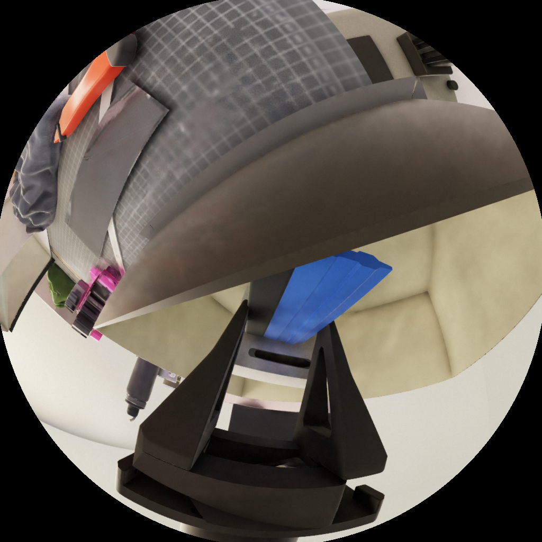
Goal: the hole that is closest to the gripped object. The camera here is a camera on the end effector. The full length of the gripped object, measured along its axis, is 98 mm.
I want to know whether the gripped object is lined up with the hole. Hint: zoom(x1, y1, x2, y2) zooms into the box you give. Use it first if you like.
zoom(160, 170, 390, 400)
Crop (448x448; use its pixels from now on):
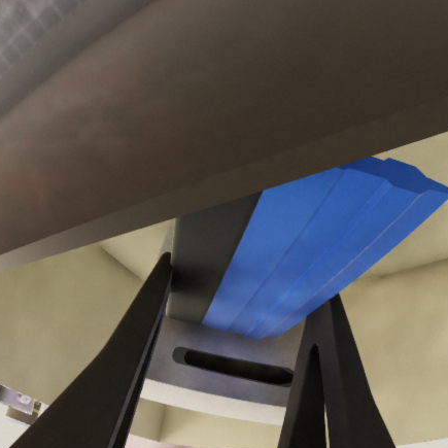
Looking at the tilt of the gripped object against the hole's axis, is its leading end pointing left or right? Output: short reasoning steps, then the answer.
Leading end at [222, 325]
50 mm back along its center line: [254, 278]
If it were straight, that would be at [269, 256]
The difference has a component of 15.9 px left
At about 3.74 px/mm, that's 15.9 / 3.74 = 4.3 mm
Its back end leans asin(4.3 / 50) = 5° that way, so its leading end points right
So: Right
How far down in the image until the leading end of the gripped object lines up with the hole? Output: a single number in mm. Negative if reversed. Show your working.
Leading end at [222, 325], hole at [243, 369]
Gap along the axis ≈ 2.2 mm
Pushed straight in, it lands at [220, 326]
Its miss has a component of 41.3 px up in the image
Scale that way ≈ 2.53 px/mm
Offset = 41.3 / 2.53 = 16.3 mm
So: 16.3
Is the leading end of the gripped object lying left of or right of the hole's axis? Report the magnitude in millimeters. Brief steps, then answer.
Leading end at [222, 325], hole at [243, 369]
Gap along the axis ≈ 2.2 mm
Pushed straight in, it lands at [220, 326]
Its miss has a component of 21.8 px left
Scale that way ≈ 2.63 px/mm
Offset = 21.8 / 2.63 = 8.3 mm
So: Left, 8.3 mm
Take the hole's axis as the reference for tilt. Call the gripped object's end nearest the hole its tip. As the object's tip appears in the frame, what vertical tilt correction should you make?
Tip tilted down
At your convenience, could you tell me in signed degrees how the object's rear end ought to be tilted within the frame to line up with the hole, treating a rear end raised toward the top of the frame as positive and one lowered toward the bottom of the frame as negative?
+7°
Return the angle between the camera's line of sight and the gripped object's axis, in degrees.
16 degrees
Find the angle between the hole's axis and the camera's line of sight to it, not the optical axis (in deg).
22 degrees
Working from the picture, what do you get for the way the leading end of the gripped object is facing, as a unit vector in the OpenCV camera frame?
[-0.15, 0.54, 0.83]
